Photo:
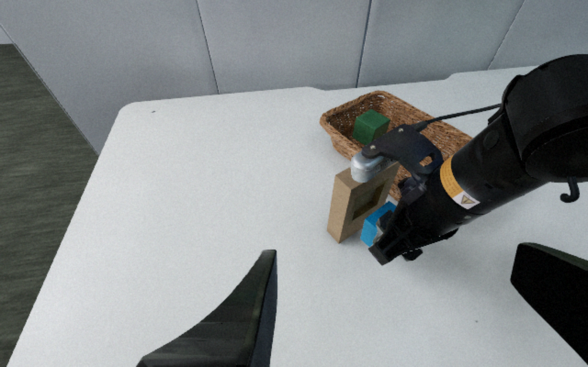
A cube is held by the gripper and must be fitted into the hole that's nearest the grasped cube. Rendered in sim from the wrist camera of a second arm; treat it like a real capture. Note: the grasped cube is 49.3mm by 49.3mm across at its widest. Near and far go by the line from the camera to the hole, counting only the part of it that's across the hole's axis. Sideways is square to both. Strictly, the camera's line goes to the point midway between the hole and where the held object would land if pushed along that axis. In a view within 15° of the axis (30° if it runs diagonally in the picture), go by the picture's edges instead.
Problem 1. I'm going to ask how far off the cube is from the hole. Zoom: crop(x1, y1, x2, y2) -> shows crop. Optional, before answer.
crop(300, 140, 410, 250)
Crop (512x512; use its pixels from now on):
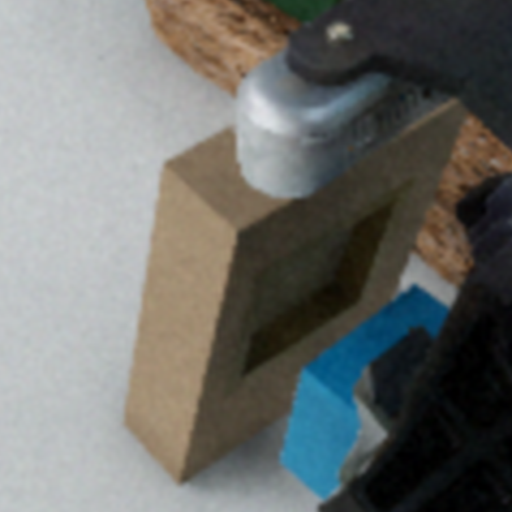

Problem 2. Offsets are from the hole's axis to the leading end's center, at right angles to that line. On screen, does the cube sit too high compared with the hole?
No

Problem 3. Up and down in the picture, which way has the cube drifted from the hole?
Down

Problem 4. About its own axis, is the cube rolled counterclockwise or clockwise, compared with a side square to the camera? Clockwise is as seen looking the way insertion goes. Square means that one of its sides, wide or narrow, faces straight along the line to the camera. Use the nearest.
Clockwise

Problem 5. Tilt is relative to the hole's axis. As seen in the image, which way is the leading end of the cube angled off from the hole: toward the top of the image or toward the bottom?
bottom

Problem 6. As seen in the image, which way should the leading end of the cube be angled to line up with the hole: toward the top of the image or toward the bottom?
top

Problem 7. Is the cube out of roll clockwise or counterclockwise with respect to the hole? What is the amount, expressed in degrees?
0°
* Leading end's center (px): (345, 373)
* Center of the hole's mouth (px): (316, 290)
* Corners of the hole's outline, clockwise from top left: (267, 277), (397, 197), (358, 302), (240, 379)
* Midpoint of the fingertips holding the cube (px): (430, 441)
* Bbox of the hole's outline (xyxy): [240, 197, 397, 379]
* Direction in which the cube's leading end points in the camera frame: [-0.62, -0.56, 0.56]
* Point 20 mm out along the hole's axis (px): (364, 333)
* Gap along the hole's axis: 23.8 mm
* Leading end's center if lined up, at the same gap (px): (373, 342)
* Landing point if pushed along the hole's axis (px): (290, 321)
